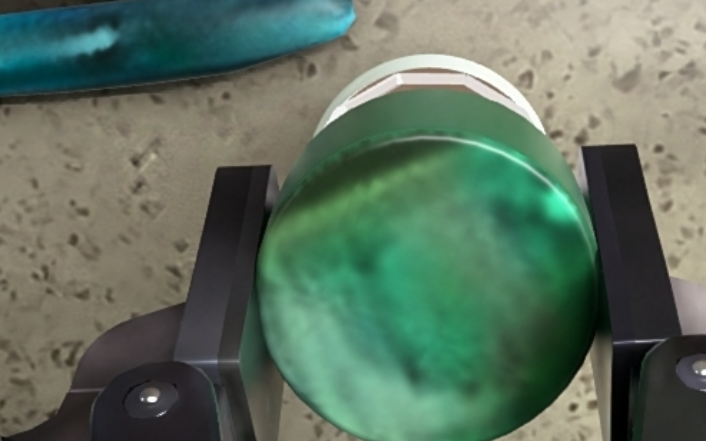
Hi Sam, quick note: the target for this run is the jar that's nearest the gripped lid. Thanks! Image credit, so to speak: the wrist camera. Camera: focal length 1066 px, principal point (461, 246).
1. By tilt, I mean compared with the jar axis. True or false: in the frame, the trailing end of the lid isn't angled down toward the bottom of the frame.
False
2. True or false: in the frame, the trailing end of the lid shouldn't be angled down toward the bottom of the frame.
True
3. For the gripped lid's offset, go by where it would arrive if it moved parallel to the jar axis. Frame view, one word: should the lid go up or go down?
up
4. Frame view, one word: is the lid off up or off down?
down
